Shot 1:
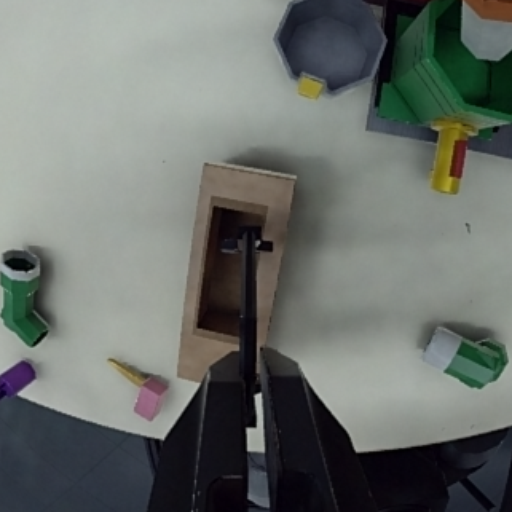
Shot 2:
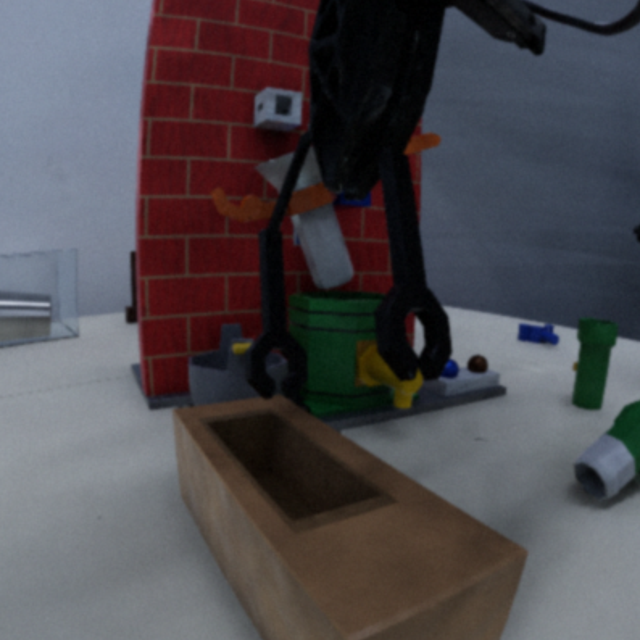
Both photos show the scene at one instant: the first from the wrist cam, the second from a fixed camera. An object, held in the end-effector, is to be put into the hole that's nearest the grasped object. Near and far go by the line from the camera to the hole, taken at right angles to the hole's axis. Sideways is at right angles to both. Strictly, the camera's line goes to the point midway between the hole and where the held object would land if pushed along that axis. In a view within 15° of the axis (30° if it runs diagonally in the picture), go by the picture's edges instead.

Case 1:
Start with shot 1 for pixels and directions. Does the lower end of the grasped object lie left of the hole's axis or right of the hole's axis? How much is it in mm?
14.6 mm right

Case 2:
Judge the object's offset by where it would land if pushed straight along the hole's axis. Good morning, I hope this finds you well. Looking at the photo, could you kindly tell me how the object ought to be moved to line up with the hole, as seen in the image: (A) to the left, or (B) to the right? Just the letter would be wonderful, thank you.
A

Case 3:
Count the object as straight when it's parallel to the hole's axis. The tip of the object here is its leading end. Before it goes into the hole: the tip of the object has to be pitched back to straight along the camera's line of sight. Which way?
Toward the lens

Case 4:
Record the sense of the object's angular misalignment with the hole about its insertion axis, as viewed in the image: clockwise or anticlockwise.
anticlockwise

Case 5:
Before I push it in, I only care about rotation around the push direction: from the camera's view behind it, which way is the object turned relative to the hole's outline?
Counterclockwise

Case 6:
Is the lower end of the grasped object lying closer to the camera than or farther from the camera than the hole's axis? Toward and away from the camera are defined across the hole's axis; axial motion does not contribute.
farther
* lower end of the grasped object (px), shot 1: [245, 313]
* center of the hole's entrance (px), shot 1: [227, 275]
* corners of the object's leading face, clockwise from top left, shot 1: [233, 243], [260, 244], [257, 381], [230, 380]
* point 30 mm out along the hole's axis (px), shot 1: [213, 297]
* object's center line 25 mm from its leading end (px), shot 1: [245, 319]
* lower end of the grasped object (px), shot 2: [336, 391]
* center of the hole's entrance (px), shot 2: [279, 454]
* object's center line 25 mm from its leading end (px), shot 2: [330, 299]
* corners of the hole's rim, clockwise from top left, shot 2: [206, 422], [271, 412], [382, 495], [292, 521]
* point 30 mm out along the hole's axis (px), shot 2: [278, 350]
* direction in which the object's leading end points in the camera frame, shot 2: [0.07, 0.99, -0.09]
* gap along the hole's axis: 19.6 mm
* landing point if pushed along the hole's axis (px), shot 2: [334, 458]
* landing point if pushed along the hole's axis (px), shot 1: [250, 297]

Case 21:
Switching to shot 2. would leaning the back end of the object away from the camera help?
no

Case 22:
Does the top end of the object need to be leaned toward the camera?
Yes
